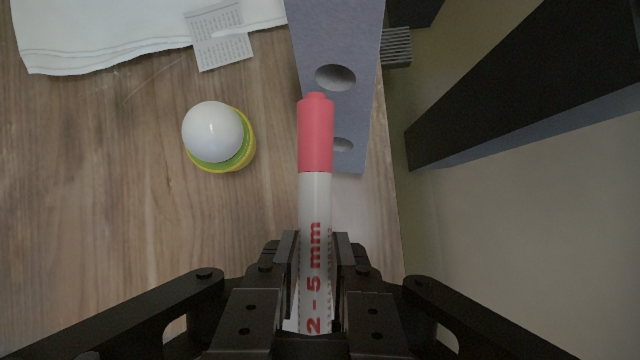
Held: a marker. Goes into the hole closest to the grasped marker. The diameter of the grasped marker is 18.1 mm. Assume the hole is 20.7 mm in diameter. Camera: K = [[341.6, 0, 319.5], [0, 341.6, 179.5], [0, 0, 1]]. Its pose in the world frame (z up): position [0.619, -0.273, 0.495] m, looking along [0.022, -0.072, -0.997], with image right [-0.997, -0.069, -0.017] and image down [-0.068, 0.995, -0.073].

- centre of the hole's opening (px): (335, 78)
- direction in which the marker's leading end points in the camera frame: [0.00, -0.99, 0.11]
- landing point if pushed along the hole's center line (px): (318, 76)
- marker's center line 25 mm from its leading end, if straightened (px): (307, 140)

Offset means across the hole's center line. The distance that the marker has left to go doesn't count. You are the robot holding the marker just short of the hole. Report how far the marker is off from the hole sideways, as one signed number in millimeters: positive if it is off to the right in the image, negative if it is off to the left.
-8 mm

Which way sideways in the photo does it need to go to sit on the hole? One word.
right

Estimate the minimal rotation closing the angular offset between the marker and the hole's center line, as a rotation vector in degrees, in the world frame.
[15, 1, -8]

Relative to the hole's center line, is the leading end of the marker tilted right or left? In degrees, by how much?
9 degrees left

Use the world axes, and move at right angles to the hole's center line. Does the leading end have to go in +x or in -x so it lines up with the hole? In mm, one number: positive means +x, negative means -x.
-8

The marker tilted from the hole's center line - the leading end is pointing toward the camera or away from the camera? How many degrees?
15 degrees toward

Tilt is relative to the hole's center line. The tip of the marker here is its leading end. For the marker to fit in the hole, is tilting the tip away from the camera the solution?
Yes

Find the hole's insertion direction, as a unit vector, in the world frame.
[-0.07, -0.95, -0.29]
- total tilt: 17 degrees
